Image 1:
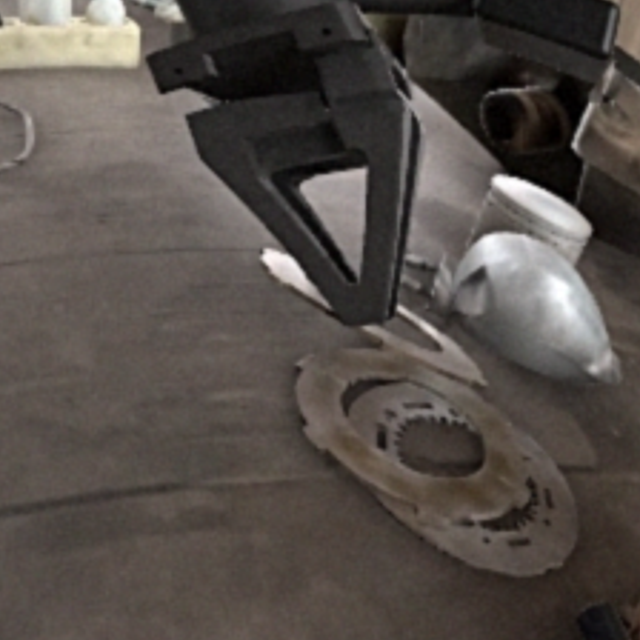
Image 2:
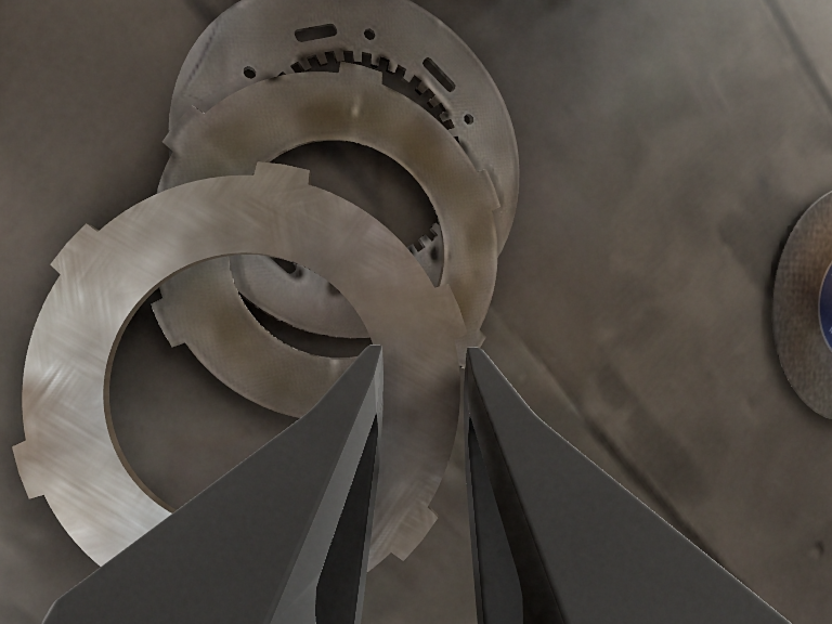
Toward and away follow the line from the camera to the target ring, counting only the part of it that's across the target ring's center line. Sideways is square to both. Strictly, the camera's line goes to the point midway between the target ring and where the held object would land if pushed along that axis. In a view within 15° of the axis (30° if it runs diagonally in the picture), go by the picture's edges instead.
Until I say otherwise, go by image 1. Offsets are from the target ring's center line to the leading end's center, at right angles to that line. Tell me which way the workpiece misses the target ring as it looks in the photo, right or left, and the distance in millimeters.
Left, 31.0 millimeters
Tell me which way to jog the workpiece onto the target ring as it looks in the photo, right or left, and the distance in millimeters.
Right, 31.0 millimeters
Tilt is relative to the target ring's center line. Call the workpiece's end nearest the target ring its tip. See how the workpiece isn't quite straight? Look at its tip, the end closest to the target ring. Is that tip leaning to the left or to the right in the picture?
Left
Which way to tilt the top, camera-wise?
Toward the camera.
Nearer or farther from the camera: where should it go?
nearer
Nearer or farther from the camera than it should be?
farther
